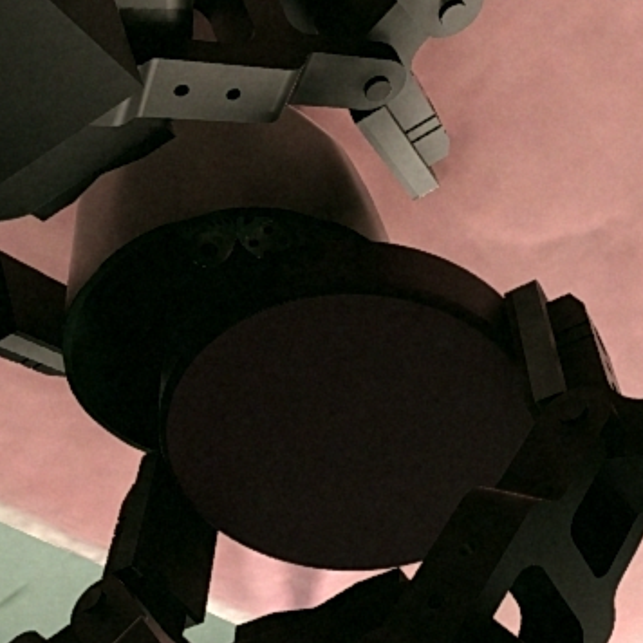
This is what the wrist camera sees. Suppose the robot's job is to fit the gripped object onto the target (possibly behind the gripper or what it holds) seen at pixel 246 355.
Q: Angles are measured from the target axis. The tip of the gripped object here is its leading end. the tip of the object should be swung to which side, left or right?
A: left
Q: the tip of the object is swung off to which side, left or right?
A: right
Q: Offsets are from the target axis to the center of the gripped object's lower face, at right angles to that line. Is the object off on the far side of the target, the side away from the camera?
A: Yes
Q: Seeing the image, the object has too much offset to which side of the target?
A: The right
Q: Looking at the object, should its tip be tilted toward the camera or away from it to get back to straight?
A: toward
